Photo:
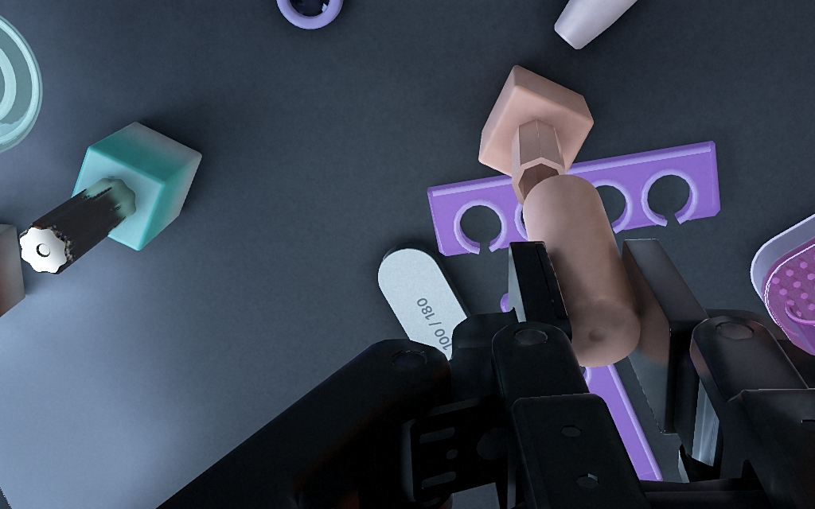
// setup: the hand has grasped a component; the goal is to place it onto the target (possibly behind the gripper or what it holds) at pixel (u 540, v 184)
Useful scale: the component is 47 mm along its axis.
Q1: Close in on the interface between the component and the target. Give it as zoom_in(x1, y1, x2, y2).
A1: zoom_in(470, 110, 680, 320)
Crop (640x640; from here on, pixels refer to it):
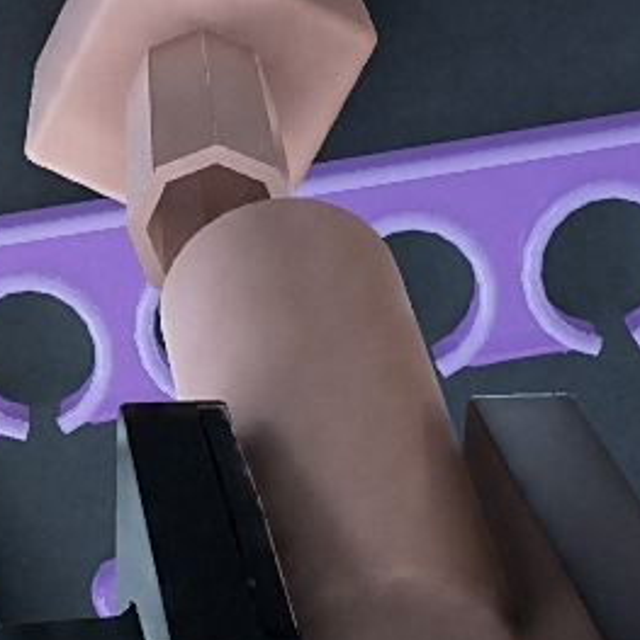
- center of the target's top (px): (213, 228)
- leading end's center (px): (280, 304)
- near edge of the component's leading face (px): (266, 199)
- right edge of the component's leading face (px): (400, 282)
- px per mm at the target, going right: 12.7

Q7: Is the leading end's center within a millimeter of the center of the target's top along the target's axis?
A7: no
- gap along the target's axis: 14 mm
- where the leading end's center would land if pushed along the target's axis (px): (270, 251)
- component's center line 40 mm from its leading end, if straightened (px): (317, 508)

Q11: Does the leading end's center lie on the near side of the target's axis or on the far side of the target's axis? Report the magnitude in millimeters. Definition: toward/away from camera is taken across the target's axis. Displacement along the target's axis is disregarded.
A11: far side, 3 mm

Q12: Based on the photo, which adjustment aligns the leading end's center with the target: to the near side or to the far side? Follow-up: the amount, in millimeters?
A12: near side, 3 mm

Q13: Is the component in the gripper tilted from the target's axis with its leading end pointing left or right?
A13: left

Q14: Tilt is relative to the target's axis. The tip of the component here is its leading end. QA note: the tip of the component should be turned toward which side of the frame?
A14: Right

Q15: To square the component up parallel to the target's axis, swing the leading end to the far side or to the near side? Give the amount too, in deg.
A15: far side, 11.8°

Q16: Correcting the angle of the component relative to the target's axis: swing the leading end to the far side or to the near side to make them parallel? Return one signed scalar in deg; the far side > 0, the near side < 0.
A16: 11.8
